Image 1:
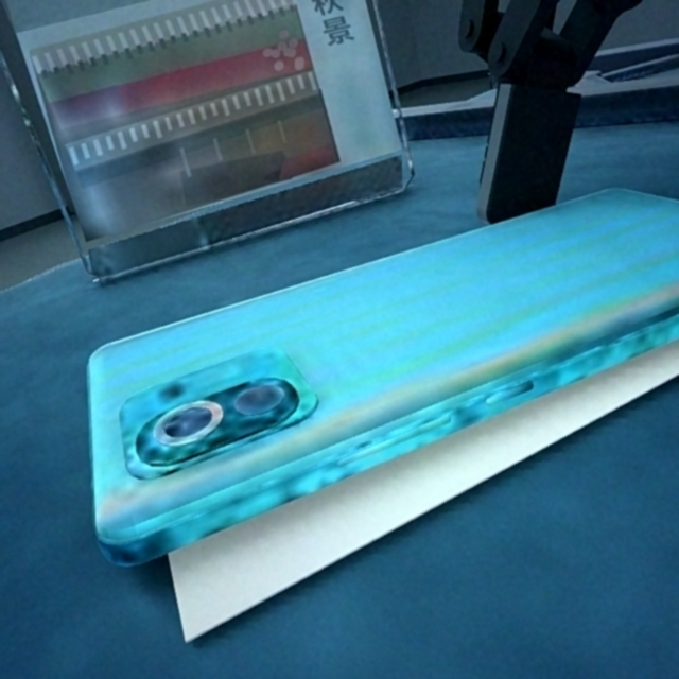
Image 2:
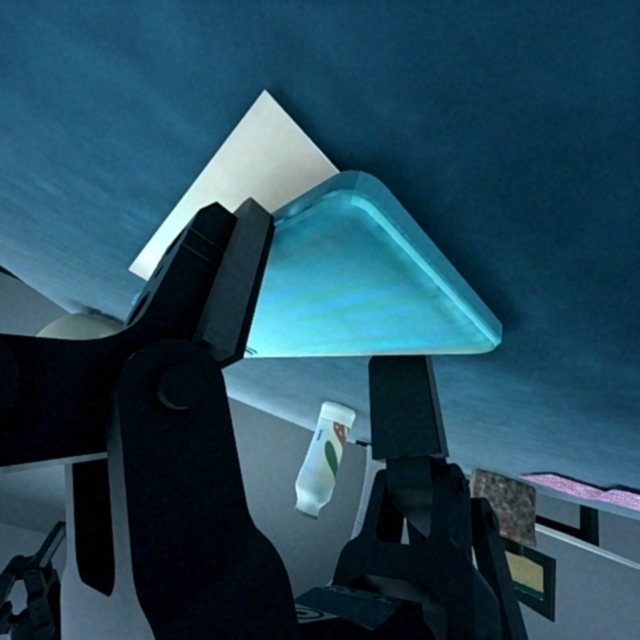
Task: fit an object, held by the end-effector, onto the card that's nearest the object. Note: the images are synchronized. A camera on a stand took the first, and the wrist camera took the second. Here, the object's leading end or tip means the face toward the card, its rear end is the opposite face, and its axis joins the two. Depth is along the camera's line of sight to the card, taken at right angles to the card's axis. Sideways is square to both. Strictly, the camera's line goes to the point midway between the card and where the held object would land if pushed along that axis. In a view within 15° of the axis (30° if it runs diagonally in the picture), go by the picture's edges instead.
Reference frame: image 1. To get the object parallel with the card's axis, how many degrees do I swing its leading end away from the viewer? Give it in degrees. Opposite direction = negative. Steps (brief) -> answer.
Leading end at (442, 325)
10 mm back along its center line: (437, 287)
If it were straight, that would be at (435, 286)
The difference has a component of 0.6 px toward the viewer
At about 1.75 px/mm, that's 0.6 / 1.75 = 0.3 mm
Its rear end leans asin(0.3 / 10) = 2° that way, so its leading end points away from the viewer
Final answer: -2
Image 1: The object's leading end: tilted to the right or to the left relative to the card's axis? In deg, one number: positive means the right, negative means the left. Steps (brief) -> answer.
Leading end at (442, 325)
10 mm back along its center line: (437, 287)
If it were straight, that would be at (435, 286)
The difference has a component of 2.2 px to the right
At about 4.51 px/mm, that's 2.2 / 4.51 = 0.5 mm
Its rear end leans asin(0.5 / 10) = 3° that way, so its leading end points to the left
Final answer: -3
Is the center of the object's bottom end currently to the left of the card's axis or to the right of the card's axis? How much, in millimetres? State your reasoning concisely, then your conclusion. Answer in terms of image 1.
Leading end at (442, 325), card at (442, 340)
Gap along the axis ≈ 4.2 mm
Pushed straight on, it lands at (445, 341)
Its miss has a component of 2.1 px to the right
Scale that way ≈ 4.3 px/mm
Offset = 2.1 / 4.3 = 0.5 mm
Final answer: right, 0.5 mm
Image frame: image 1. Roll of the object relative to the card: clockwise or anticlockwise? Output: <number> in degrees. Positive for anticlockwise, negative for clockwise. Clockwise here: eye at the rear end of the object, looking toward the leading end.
-2
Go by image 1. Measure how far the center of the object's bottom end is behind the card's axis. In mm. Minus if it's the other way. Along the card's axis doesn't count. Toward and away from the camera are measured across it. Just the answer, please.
-0.5
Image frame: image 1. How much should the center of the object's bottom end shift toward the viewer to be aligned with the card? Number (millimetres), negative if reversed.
-0.5
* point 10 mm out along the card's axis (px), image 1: (436, 302)
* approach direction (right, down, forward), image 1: [0.23, 0.87, 0.44]
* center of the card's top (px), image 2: (265, 298)
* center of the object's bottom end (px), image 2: (262, 307)
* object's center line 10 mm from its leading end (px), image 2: (253, 328)
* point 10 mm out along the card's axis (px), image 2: (255, 318)
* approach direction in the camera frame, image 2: [0.34, -0.86, 0.38]
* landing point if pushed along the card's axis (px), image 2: (266, 298)
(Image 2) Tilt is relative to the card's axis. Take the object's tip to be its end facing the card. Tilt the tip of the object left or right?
Right
